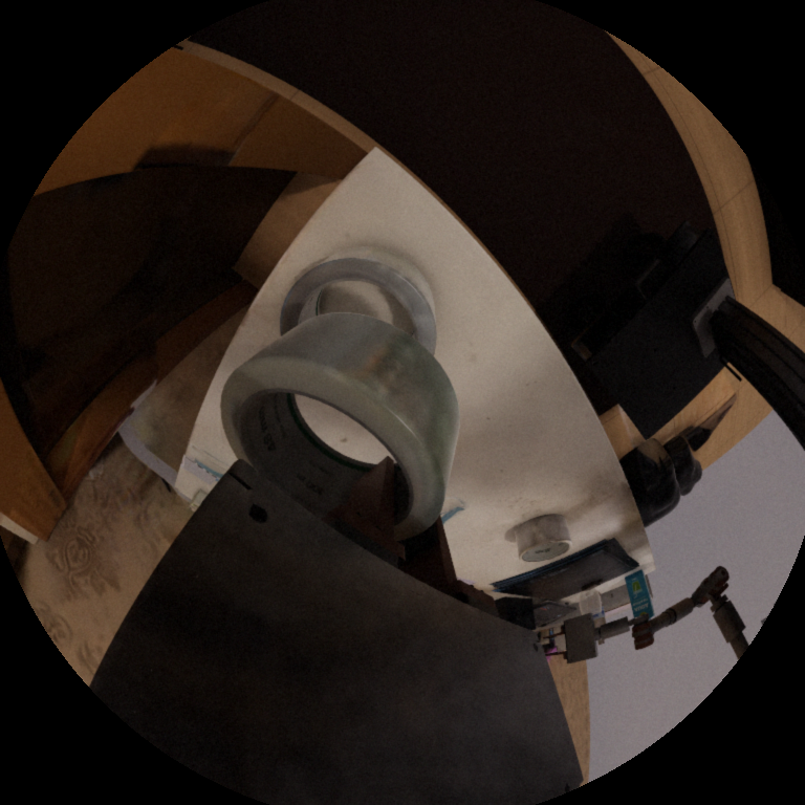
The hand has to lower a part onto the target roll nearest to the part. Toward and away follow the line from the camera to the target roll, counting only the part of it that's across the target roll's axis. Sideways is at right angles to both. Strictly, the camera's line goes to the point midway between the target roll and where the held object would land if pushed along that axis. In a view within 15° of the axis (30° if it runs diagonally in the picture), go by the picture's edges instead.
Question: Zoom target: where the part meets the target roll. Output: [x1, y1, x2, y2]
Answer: [230, 170, 600, 540]
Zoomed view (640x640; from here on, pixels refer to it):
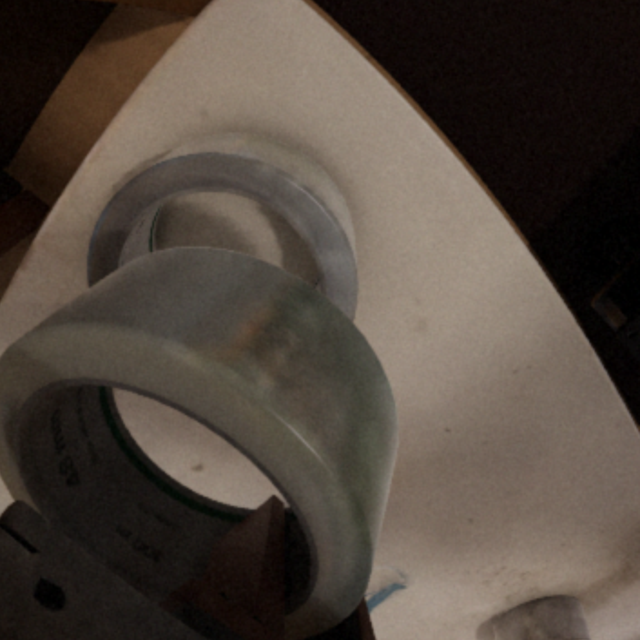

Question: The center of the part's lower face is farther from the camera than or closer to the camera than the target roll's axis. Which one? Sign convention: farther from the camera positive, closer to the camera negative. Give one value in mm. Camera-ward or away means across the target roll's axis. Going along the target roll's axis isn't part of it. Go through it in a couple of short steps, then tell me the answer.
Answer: Leading end at (221, 415), target roll at (215, 293)
Gap along the axis ≈ 48.7 mm
Pushed straight on, it lands at (245, 332)
Its miss has a component of 26.3 px farther from the camera
Scale that way ≈ 2.29 px/mm
Offset = 26.3 / 2.29 = 11.5 mm
Answer: 11.5

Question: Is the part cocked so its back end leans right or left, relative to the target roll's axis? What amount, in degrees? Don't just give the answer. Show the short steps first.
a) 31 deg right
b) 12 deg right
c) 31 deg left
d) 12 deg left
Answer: Leading end at (221, 415)
30 mm back along its center line: (178, 481)
If it were straight, that would be at (201, 489)
The difference has a component of 24.4 px left
At about 3.79 px/mm, that's 24.4 / 3.79 = 6.4 mm
Its back end leans asin(6.4 / 30) = 12° that way, so its leading end points right
Answer: d

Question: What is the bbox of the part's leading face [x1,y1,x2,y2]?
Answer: [77, 244, 398, 535]

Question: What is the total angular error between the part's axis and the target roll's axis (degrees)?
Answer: 12 deg
